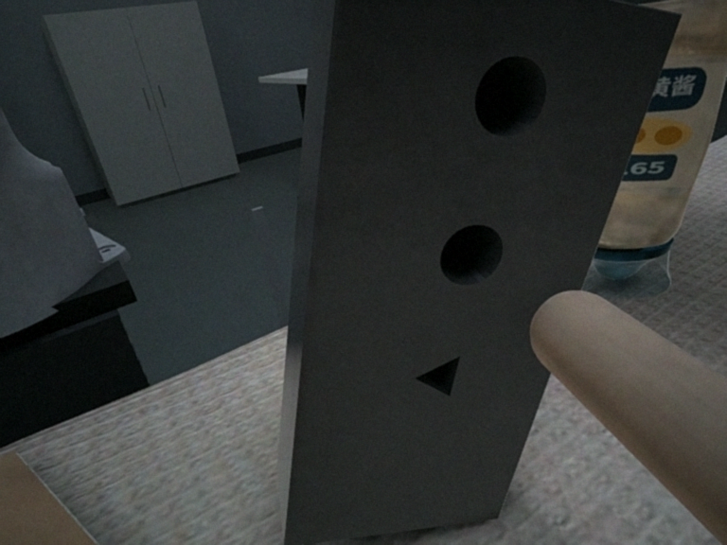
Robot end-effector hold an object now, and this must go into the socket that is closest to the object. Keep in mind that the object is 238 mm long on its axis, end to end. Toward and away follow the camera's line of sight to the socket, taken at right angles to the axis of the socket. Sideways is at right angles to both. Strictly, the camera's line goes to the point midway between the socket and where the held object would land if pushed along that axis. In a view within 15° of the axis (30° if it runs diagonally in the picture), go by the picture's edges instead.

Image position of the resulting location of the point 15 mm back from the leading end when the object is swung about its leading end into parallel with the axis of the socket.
(614, 369)
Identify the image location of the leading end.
(556, 319)
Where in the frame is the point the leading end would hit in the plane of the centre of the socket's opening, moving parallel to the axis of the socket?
(477, 249)
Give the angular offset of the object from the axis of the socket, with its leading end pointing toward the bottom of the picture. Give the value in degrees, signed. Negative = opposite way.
2
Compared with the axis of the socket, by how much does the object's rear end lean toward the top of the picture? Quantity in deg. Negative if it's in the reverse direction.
2
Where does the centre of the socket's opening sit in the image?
(471, 255)
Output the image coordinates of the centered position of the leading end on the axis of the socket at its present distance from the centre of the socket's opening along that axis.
(549, 327)
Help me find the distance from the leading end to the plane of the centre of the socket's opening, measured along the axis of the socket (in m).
0.032 m
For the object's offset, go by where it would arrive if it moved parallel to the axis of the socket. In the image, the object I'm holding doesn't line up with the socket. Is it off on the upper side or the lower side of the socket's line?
upper
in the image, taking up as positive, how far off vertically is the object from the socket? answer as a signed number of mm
+2 mm
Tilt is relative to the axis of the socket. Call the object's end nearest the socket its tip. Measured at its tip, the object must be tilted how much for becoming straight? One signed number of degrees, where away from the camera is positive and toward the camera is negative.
-2°
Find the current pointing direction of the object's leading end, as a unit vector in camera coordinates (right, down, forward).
[-0.23, -0.38, 0.89]
